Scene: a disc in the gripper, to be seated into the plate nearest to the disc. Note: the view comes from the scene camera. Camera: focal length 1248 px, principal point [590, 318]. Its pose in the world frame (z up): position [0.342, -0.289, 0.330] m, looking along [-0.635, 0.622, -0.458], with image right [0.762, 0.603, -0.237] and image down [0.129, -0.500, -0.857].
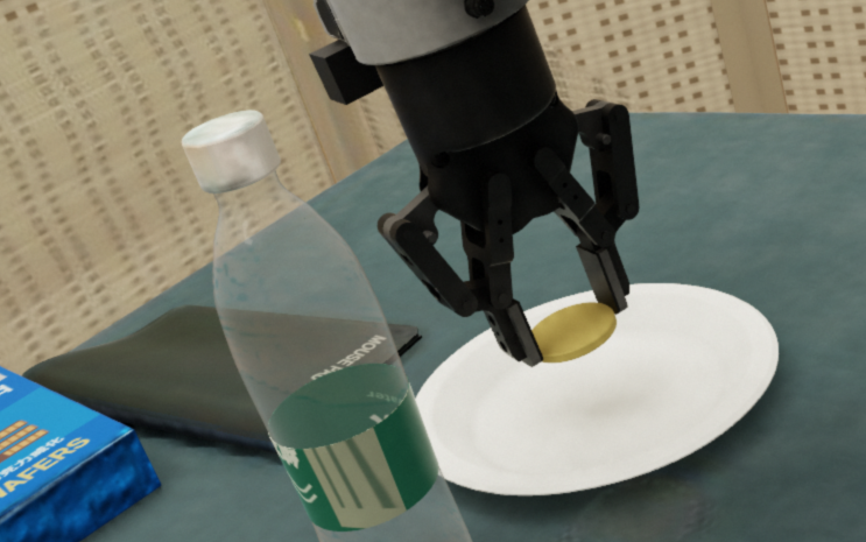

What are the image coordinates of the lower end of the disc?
[573, 336]
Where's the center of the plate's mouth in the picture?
[589, 373]
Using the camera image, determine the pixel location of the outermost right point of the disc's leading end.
[616, 319]
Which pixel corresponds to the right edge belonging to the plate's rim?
[746, 328]
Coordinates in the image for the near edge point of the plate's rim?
[614, 461]
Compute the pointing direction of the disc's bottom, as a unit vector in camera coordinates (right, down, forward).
[0.33, 0.83, 0.46]
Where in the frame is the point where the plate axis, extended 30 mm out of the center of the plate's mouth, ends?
[575, 325]
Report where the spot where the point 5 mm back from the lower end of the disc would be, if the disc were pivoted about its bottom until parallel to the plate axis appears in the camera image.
[571, 328]
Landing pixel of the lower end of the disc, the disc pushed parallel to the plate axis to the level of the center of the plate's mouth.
[586, 381]
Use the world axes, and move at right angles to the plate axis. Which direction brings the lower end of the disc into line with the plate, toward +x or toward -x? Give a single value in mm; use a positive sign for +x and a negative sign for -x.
-3.8
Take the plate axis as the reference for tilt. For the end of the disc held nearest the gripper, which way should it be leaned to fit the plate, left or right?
right
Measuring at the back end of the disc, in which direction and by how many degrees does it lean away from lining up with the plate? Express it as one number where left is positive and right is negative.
+6°
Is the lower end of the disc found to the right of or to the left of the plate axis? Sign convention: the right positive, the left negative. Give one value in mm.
-2.9
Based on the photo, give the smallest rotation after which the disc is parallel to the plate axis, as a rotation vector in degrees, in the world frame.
[-4, 4, 0]
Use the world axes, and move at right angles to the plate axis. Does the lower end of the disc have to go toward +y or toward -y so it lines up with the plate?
+y
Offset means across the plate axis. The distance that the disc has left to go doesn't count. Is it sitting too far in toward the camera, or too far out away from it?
Too far in toward the camera
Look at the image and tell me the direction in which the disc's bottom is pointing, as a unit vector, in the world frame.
[0.07, 0.07, -1.00]
